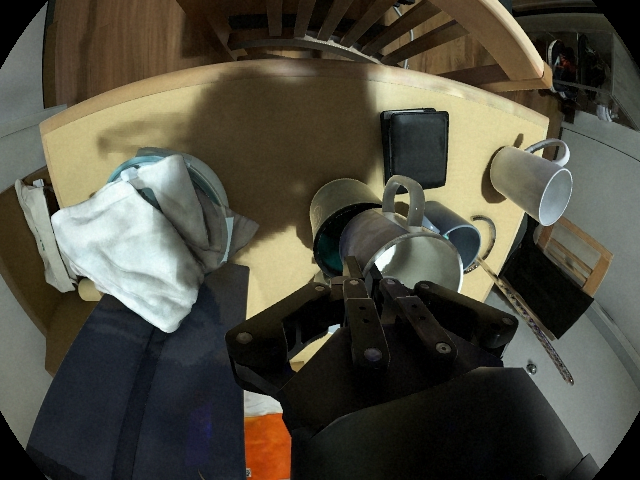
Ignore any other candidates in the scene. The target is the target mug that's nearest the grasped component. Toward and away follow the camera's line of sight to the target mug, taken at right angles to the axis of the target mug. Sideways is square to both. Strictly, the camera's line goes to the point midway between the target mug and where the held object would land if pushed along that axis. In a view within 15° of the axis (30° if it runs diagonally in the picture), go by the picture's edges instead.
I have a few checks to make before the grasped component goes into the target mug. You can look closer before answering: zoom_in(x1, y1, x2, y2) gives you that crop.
zoom_in(190, 90, 470, 370)
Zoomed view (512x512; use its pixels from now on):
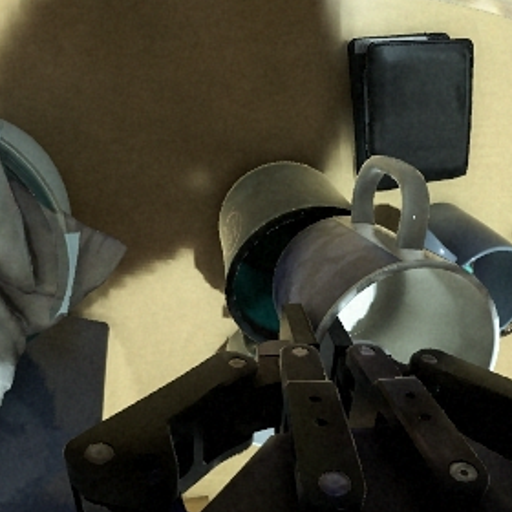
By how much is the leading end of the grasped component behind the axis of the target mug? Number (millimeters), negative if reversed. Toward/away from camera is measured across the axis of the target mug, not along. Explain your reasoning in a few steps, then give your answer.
Leading end at [341, 284], target mug at [313, 287]
Gap along the axis ≈ 22.4 mm
Pushed straight in, it lands at [329, 263]
Its miss has a component of 14.4 px toward the viewer
Scale that way ≈ 1.37 px/mm
Offset = 14.4 / 1.37 = 10.5 mm
Final answer: -10.5
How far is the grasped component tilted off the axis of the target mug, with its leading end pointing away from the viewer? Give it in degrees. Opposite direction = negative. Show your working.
Leading end at [341, 284]
50 mm back along its center line: [372, 320]
If it were straight, that would be at [373, 345]
The difference has a component of 20.3 px toward the viewer
At about 1.54 px/mm, that's 20.3 / 1.54 = 13.2 mm
Its tail end leans asin(13.2 / 50) = 15° that way, so its leading end points away from the viewer
Final answer: 15
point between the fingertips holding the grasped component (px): [303, 326]
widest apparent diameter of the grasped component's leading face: 138 px
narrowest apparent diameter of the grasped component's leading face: 125 px
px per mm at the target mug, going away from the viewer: 1.3
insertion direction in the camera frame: [-0.12, -0.53, 0.84]
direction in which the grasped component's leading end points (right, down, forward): [-0.07, -0.29, 0.96]
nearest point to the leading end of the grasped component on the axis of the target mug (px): [323, 310]
